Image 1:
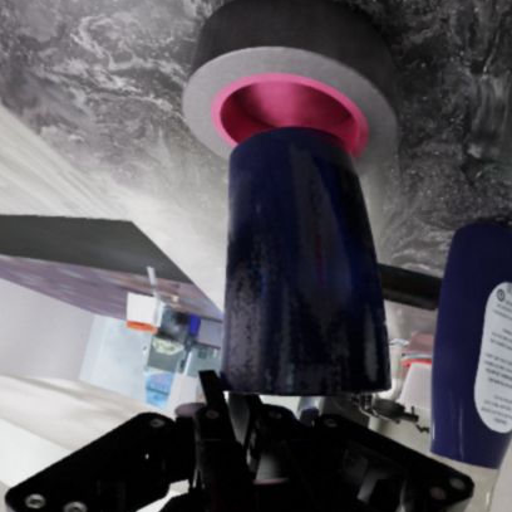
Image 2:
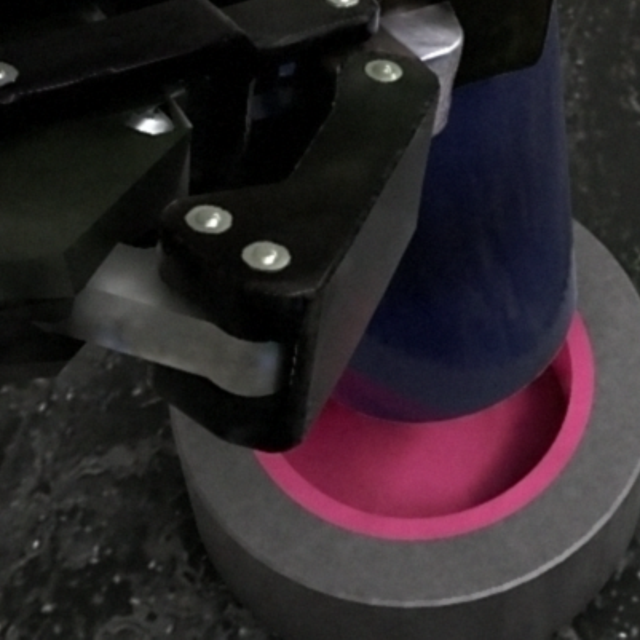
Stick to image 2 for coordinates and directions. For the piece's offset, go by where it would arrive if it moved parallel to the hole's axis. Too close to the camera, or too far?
Too far.

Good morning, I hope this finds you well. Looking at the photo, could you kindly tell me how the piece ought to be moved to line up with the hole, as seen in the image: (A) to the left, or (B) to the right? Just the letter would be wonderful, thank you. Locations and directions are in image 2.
A

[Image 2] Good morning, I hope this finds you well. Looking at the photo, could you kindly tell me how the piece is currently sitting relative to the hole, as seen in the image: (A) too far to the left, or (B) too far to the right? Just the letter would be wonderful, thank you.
B

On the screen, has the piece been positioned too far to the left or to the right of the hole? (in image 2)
It has been positioned too far to the right.

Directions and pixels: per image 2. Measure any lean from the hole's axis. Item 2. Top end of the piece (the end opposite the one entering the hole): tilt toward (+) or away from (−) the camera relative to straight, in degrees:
-11°

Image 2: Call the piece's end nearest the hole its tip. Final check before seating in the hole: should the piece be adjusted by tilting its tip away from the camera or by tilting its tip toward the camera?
It should be adjusted by tilting its tip 11° away from the camera.

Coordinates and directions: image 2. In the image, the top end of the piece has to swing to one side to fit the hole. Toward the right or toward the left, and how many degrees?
Toward the right, 9°
